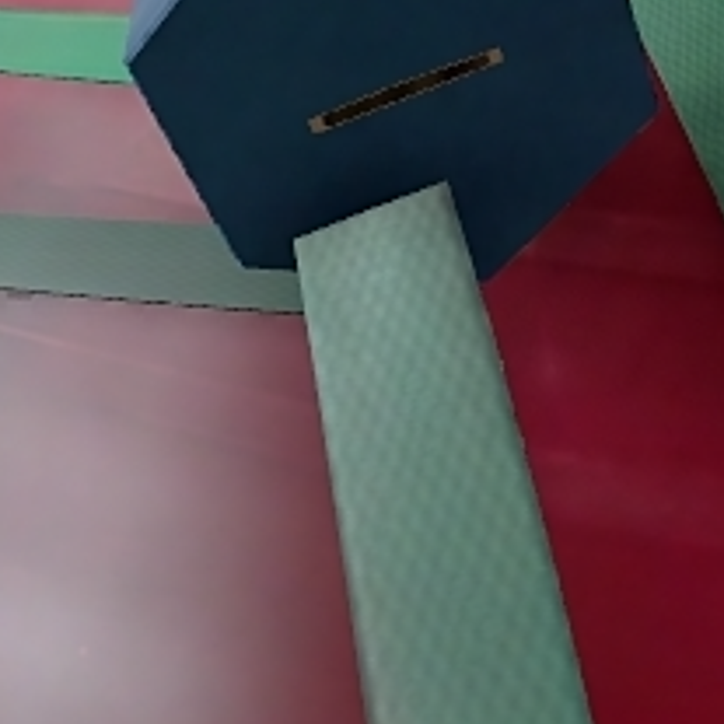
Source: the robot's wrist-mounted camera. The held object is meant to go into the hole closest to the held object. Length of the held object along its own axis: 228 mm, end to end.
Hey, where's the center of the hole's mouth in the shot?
(404, 89)
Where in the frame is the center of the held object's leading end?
(370, 208)
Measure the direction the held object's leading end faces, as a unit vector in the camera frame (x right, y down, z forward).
[-0.12, -0.65, 0.75]
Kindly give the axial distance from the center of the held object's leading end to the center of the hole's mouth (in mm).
5.8 mm
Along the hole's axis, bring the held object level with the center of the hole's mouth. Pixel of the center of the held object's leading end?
(364, 175)
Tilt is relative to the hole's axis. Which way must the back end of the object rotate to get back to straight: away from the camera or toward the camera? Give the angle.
Toward the camera, 12°
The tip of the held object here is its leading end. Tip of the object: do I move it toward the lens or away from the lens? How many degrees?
Away from the lens, 12°
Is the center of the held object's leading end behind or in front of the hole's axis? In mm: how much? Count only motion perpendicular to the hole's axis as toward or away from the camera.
Behind, 8.8 mm
